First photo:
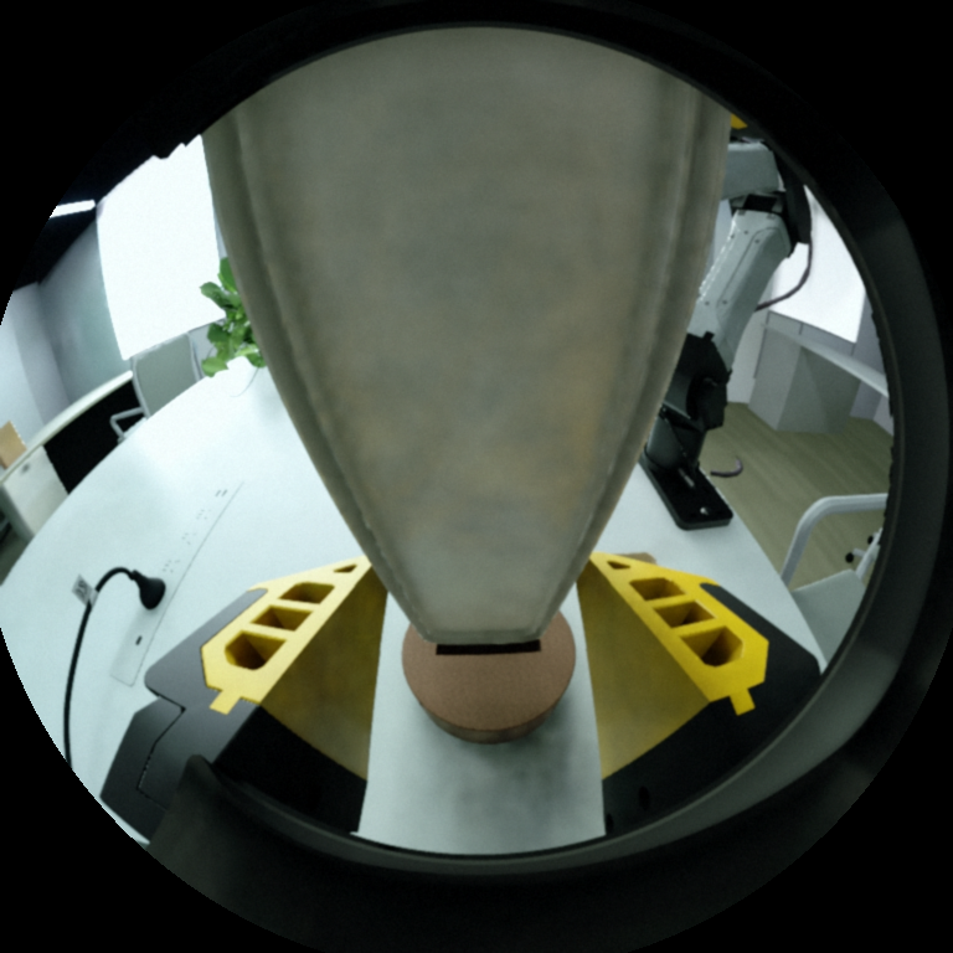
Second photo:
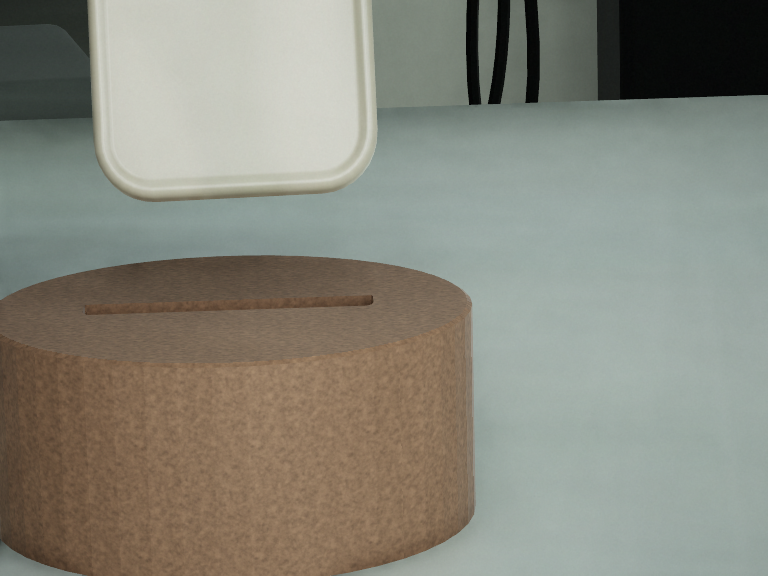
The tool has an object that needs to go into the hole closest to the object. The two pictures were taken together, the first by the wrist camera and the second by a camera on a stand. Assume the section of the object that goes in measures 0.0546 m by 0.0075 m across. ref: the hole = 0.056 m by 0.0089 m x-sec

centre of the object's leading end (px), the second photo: [237, 197]
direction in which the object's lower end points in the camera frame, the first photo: [0.02, 0.64, 0.76]
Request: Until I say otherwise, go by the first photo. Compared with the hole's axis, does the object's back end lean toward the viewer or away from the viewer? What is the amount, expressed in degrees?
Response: toward, 14 degrees
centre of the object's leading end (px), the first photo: [483, 637]
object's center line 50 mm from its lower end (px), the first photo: [482, 604]
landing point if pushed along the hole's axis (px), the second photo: [241, 300]
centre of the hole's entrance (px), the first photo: [488, 647]
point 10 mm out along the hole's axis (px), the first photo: [488, 639]
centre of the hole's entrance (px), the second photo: [228, 305]
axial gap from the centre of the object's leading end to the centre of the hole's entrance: 20 mm
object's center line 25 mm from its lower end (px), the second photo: [232, 67]
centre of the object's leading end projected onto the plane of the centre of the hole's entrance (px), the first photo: [483, 654]
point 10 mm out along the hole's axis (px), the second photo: [226, 254]
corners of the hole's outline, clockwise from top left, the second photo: [84, 304], [372, 295], [374, 305], [82, 315]
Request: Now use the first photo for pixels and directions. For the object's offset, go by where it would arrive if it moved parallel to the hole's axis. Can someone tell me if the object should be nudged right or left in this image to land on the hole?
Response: It should be nudged right.
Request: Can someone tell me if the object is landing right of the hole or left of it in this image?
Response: It's landing left of it.
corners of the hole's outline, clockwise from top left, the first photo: [436, 640], [539, 637], [541, 651], [435, 655]
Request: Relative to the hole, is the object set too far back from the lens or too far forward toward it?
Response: Too far forward toward the lens, 4 mm.
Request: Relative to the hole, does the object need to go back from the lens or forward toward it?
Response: Back from the lens, 4 mm.
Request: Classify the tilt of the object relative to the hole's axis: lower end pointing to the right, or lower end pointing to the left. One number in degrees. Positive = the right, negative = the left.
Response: -1
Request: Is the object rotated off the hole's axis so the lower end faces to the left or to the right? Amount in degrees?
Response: left, 1 degree
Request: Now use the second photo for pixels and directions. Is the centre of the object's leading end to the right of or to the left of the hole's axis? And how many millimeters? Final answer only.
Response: right, 3 mm
